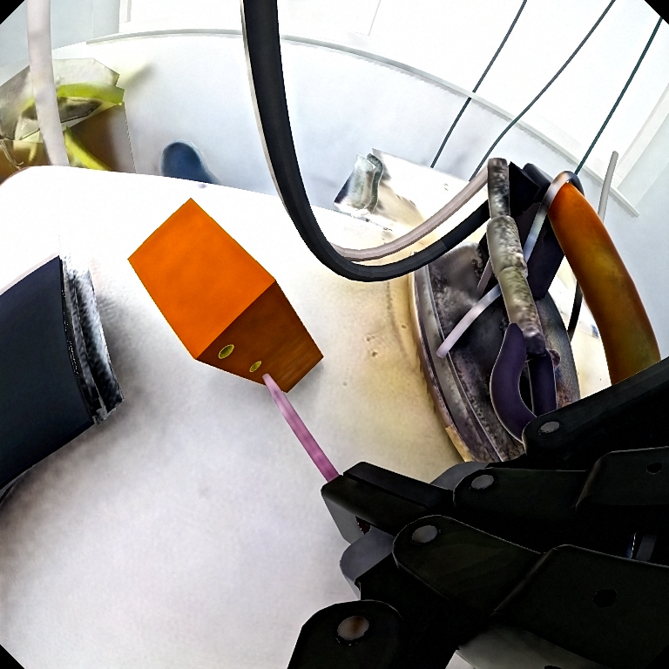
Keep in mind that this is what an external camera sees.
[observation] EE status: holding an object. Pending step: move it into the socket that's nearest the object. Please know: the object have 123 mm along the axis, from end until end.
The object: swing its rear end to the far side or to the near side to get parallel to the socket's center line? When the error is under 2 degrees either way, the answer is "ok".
Far side
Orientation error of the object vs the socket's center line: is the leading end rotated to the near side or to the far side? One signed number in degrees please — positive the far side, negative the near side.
11
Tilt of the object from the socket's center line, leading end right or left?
Right
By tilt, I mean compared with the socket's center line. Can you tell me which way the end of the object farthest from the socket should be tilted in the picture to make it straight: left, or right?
Right
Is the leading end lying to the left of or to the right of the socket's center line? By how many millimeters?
0 mm
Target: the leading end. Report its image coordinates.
(265, 375)
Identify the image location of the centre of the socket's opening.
(255, 366)
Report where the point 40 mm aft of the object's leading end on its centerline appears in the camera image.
(328, 471)
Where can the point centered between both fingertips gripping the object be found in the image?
(353, 502)
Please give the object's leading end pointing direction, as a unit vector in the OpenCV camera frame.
[-0.56, -0.69, 0.46]
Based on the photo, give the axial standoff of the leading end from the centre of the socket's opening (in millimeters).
5 mm
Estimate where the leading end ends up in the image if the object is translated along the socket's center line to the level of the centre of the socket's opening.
(256, 365)
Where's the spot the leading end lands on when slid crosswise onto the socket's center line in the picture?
(264, 376)
